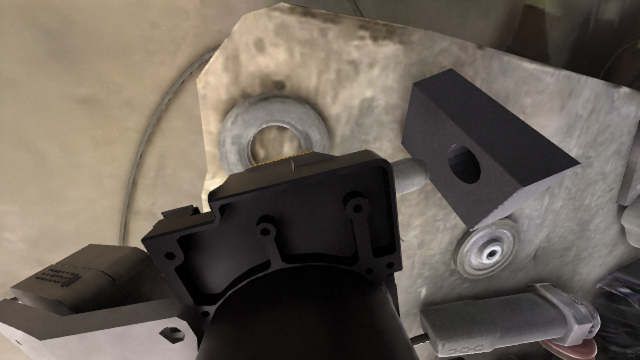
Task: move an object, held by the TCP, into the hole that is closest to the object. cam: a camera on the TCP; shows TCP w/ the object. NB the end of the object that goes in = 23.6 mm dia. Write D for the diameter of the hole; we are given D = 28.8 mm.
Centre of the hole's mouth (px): (462, 164)
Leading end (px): (420, 170)
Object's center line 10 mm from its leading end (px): (408, 174)
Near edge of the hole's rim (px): (477, 159)
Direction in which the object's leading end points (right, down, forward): [0.95, -0.29, 0.15]
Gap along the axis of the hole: 24.2 mm
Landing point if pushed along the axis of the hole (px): (451, 157)
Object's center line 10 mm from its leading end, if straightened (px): (408, 175)
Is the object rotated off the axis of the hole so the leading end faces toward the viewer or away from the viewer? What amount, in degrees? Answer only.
Away, 8°
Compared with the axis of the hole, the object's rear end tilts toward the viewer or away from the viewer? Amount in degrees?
Toward, 8°
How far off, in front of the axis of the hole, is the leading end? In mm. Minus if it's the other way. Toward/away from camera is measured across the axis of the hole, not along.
-7.7
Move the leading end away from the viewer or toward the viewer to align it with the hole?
Toward
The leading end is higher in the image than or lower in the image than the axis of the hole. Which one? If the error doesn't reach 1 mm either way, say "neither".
Higher
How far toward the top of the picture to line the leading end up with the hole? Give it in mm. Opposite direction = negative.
-7.2
